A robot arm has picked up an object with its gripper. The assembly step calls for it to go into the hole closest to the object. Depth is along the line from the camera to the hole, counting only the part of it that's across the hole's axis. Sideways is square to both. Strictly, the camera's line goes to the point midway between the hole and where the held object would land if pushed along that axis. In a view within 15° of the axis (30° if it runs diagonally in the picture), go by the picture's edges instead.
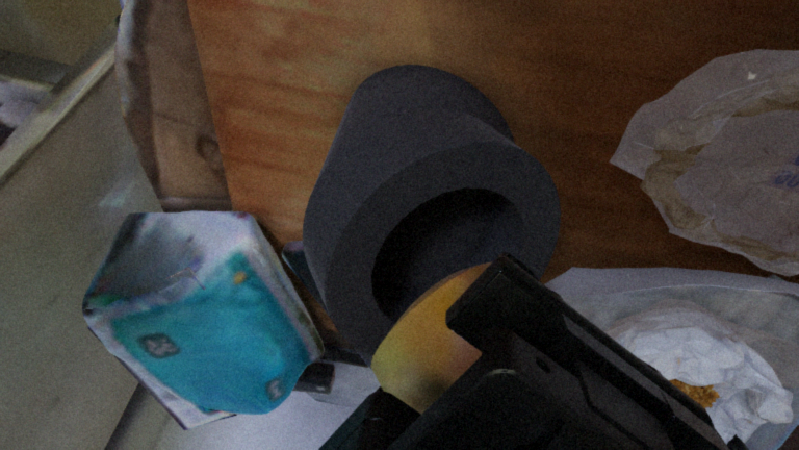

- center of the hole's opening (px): [451, 263]
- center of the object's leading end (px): [433, 311]
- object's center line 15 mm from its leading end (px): [458, 341]
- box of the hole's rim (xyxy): [371, 187, 524, 329]
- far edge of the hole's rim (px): [481, 308]
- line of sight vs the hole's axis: 46°
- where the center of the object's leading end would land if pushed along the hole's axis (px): [422, 295]
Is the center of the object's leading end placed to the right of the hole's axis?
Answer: no
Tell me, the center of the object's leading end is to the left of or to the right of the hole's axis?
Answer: left
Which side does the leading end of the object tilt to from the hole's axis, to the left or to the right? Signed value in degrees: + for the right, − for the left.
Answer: -5
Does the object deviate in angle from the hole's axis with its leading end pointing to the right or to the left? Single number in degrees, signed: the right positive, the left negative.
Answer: -5
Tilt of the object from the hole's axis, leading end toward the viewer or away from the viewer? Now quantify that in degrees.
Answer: 23° toward
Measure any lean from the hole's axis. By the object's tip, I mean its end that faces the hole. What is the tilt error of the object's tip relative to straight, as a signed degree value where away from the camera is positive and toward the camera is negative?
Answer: -23°
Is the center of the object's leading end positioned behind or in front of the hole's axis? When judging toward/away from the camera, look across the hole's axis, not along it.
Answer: behind
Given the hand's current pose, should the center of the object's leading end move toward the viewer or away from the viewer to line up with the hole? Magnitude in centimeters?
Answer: 0.5 cm toward
